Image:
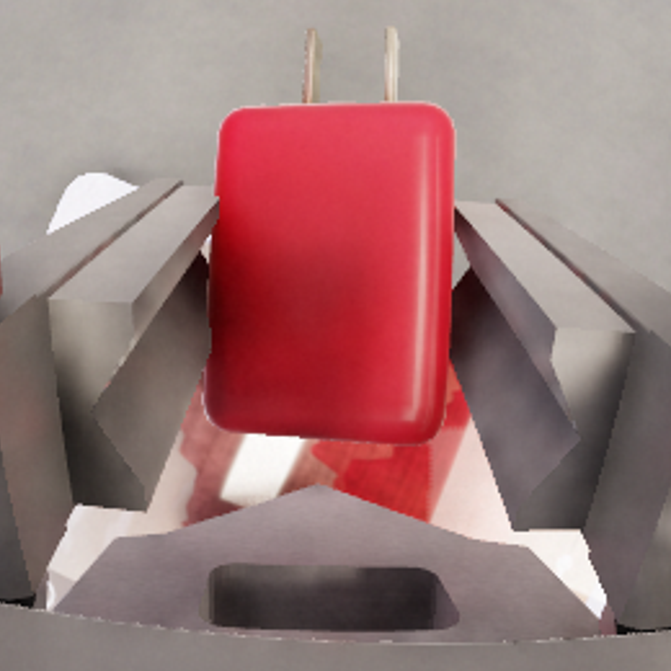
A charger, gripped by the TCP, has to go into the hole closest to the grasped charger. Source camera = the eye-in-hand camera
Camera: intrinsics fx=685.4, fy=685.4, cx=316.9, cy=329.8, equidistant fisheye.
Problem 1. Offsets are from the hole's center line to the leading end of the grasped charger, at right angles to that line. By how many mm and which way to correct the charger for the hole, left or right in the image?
0.8 mm right

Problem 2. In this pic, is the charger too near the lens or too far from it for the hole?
Too far

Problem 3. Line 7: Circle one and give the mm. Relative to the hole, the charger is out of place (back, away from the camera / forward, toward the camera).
Back, away from the camera, 3.8 mm
